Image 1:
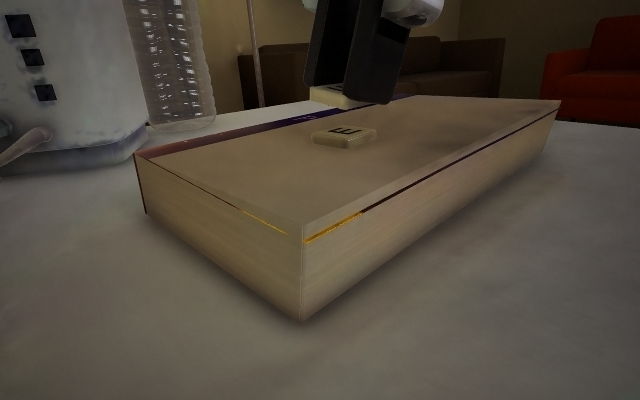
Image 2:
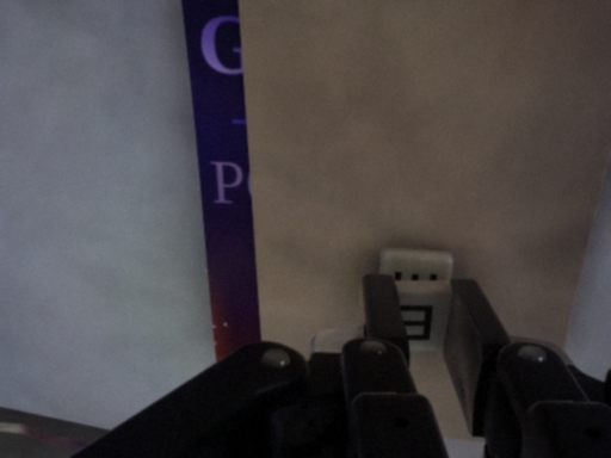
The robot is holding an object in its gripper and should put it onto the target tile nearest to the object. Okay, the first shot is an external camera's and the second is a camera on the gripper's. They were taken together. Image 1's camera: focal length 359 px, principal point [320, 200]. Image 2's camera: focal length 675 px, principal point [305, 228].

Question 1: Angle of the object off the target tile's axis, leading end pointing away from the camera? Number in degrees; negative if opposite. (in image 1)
+6
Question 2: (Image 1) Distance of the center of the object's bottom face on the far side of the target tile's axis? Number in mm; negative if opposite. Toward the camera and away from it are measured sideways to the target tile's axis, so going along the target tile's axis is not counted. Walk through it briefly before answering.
Image 1: leading end at [343, 101], target tile at [343, 131]
Image 2: leading end at [413, 310], target tile at [414, 286]
Let g be the gap along the axis, d the offset away from image 1's camera, and s the offset to the right in image 1
s ≈ 0.2 mm
In image 1 it looks 11.3 mm out along the axis: 0.98 g + 0.21 d = 11.3
In image 2 it looks 6.2 mm out along the axis: 0.58 g - 0.62 d - 0.53 s = 6.2
Solving: g = 11.4 mm, d = 0.5 mm
=> +0.5
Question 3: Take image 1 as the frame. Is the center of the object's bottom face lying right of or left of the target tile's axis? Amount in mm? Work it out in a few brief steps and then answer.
Leading end at [343, 101], target tile at [343, 131]
Gap along the axis ≈ 11.4 mm
Pushed straight on, it lands at [344, 130]
Its miss has a component of 0.5 px right
Scale that way ≈ 2.53 px/mm
Offset = 0.5 / 2.53 = 0.2 mm
=> right, 0.2 mm
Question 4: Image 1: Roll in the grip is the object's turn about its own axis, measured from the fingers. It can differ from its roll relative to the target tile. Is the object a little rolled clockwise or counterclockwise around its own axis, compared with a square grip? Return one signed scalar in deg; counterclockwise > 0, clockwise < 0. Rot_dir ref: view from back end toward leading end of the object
+3
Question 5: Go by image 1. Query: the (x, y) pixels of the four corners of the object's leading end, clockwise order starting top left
[307, 99], [341, 93], [378, 102], [344, 110]
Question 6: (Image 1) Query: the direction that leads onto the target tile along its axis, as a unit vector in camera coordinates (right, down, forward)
[0.06, 0.92, 0.39]
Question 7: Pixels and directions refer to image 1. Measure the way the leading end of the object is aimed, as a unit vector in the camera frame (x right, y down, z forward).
[-0.03, 0.88, 0.48]
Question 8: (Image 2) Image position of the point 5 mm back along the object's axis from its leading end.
[415, 322]
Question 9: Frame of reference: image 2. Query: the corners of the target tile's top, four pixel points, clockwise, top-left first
[380, 253], [453, 259], [447, 317], [377, 311]
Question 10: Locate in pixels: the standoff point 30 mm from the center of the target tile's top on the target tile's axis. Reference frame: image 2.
[411, 359]
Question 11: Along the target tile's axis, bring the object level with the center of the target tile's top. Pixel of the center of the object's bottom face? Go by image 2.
[414, 284]
